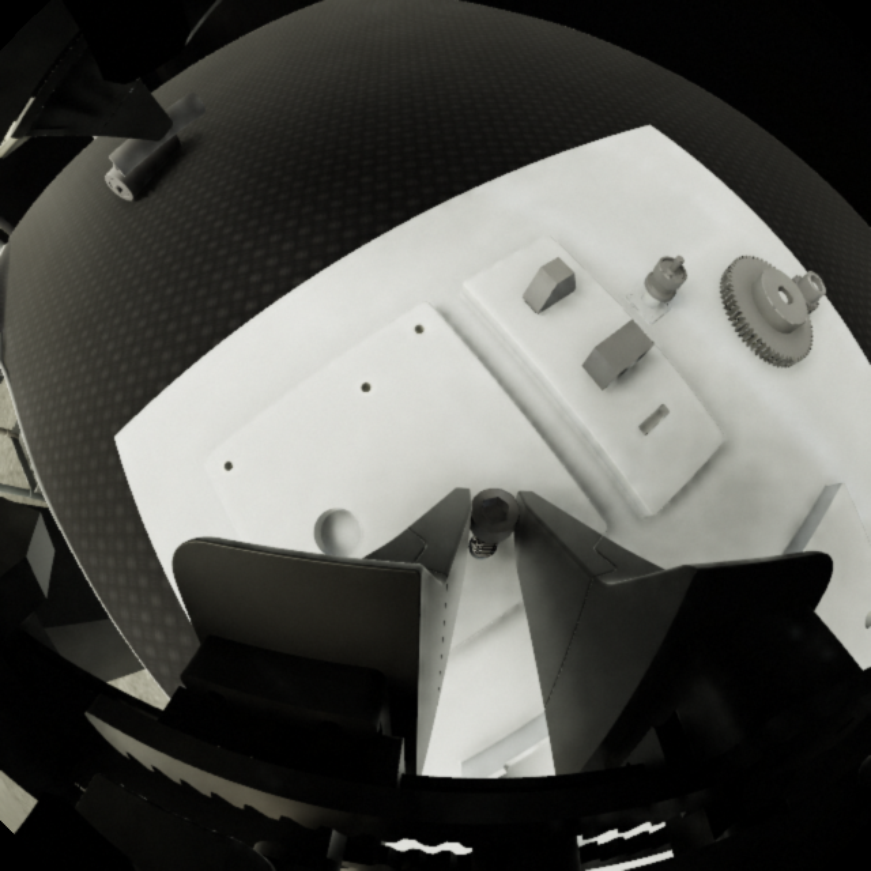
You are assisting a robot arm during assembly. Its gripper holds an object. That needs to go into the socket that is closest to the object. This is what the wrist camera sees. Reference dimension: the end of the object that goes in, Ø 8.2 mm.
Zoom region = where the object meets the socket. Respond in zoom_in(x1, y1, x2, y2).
zoom_in(410, 460, 550, 600)
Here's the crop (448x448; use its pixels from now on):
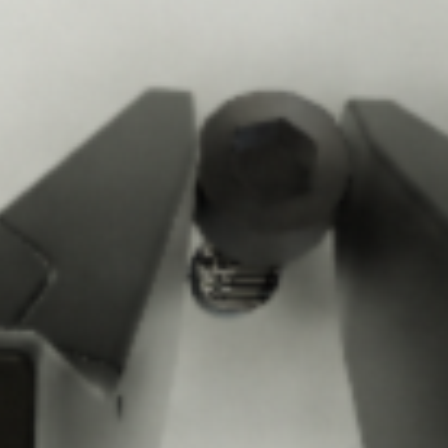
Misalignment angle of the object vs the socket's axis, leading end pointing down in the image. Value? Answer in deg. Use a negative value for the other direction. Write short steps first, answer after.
Leading end at (238, 272)
20 mm back along its center line: (262, 196)
If it were straight, that would be at (256, 280)
The difference has a component of 83.2 px up in the image
At about 11.74 px/mm, that's 83.2 / 11.74 = 7.1 mm
Its tail end leans asin(7.1 / 20) = 21° that way, so its leading end points down in the image
Answer: 21
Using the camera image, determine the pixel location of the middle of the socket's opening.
(232, 275)
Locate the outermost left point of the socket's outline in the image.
(189, 276)
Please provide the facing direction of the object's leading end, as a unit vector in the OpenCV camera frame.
[0.01, 0.57, 0.82]
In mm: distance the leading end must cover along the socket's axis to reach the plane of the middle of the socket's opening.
Hard to tell when looking along the axis: roughly 0 to 8 mm. A look from the side would help.
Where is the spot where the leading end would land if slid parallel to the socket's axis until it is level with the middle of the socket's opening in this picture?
(234, 270)
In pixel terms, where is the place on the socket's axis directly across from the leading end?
(236, 277)
